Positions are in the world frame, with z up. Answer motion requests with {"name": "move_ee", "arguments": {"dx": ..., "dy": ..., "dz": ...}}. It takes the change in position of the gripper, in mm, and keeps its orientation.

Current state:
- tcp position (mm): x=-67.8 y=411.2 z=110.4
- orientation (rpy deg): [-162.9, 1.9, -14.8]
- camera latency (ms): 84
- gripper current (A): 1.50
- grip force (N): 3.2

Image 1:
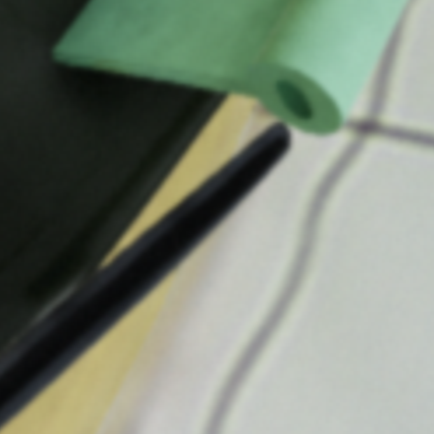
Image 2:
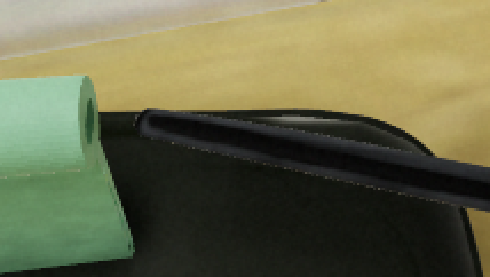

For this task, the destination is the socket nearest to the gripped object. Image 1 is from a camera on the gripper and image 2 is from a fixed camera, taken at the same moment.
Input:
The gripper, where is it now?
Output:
x=-67.8 y=411.2 z=110.4
